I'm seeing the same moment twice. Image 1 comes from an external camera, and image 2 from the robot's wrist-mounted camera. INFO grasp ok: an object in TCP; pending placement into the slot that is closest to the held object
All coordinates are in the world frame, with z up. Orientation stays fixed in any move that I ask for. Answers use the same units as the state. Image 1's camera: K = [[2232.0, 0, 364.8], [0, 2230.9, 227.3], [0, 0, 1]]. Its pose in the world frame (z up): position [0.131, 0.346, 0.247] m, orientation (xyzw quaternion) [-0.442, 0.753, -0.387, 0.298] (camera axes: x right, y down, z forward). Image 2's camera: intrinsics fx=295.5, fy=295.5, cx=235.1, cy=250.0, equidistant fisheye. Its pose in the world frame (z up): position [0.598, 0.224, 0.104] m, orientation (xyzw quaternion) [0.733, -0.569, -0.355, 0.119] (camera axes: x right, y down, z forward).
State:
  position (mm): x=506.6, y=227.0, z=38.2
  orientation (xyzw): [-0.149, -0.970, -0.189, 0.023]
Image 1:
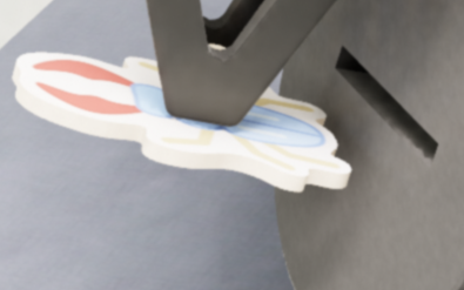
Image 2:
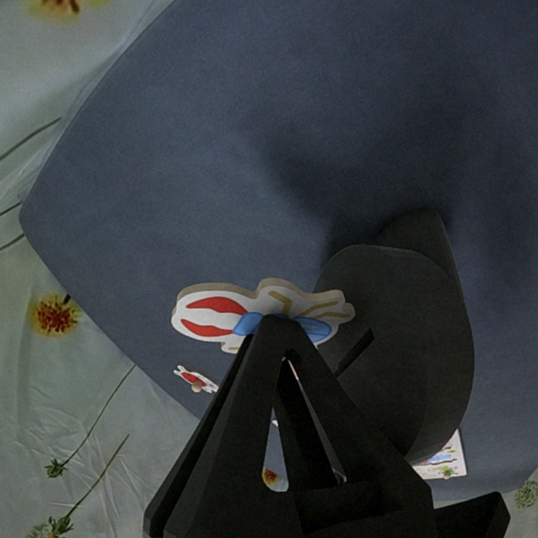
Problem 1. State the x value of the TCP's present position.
506.6
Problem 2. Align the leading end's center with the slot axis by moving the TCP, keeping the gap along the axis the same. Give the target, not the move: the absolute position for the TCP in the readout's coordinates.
x=501.0, y=221.8, z=49.8
